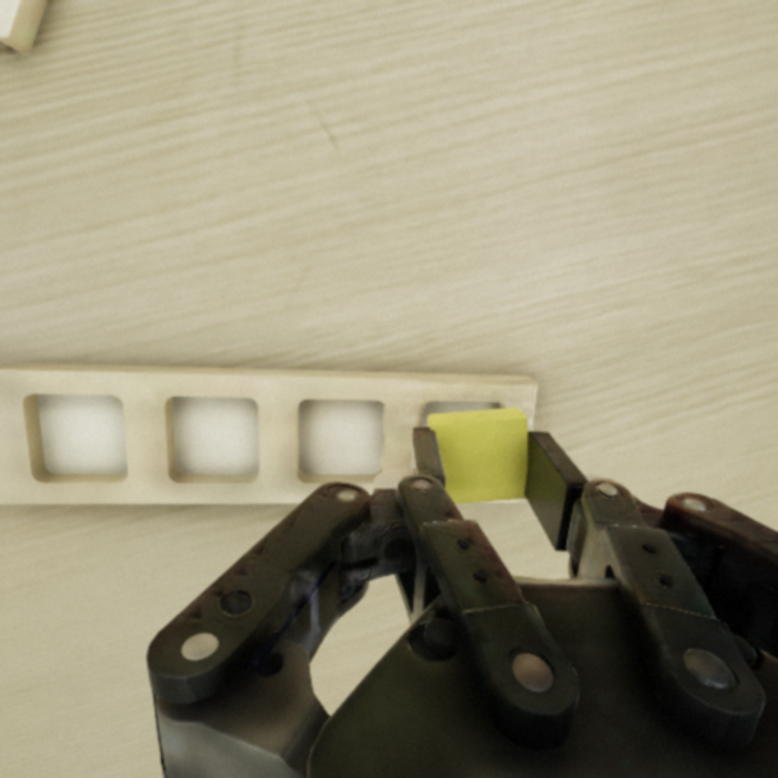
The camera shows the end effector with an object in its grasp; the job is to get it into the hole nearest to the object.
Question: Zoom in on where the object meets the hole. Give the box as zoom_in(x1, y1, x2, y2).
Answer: zoom_in(310, 290, 530, 510)
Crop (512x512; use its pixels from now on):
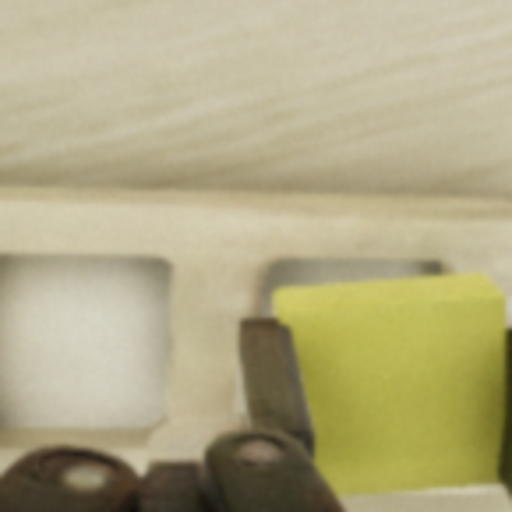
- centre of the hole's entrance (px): (355, 355)
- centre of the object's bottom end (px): (381, 371)
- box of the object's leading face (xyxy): [271, 269, 487, 469]
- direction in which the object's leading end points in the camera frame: [-0.03, -0.25, 0.97]
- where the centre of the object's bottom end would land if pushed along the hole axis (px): (332, 308)

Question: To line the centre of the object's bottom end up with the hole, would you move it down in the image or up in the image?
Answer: down

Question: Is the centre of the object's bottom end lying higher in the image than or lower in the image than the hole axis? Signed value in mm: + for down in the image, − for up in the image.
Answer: -9

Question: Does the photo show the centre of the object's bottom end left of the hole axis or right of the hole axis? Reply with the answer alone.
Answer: left

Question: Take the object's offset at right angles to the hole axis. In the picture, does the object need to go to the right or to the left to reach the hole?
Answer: It needs to go to the right.

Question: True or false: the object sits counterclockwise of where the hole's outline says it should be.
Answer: True.

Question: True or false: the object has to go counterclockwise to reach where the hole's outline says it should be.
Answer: False.
